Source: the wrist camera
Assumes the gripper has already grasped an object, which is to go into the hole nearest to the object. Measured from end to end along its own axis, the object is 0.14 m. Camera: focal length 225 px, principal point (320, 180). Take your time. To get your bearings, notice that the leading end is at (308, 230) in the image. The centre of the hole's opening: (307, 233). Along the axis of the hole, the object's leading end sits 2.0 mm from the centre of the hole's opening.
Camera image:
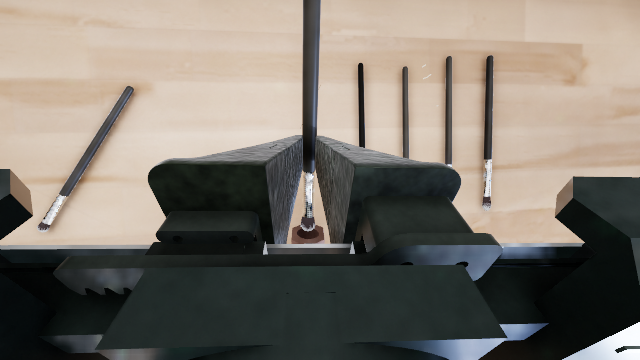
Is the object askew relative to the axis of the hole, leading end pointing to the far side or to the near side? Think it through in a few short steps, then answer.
Leading end at (308, 230)
50 mm back along its center line: (308, 173)
If it were straight, that would be at (308, 167)
The difference has a component of 5.2 px to the near side
At about 0.7 px/mm, that's 5.2 / 0.7 = 7.4 mm
Its tail end leans asin(7.4 / 50) = 9° that way, so its leading end points to the far side
So: Far side
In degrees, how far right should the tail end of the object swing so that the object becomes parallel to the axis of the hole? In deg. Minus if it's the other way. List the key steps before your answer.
Leading end at (308, 230)
50 mm back along its center line: (308, 173)
If it were straight, that would be at (308, 167)
The difference has a component of 0.2 px right
At about 1.64 px/mm, that's 0.2 / 1.64 = 0.1 mm
Its tail end leans asin(0.1 / 50) = 0° that way
So: 0
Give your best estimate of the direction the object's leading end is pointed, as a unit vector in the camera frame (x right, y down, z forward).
[-0.04, 0.81, 0.59]
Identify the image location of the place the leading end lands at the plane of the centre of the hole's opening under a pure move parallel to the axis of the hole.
(308, 232)
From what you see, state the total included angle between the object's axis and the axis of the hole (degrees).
9
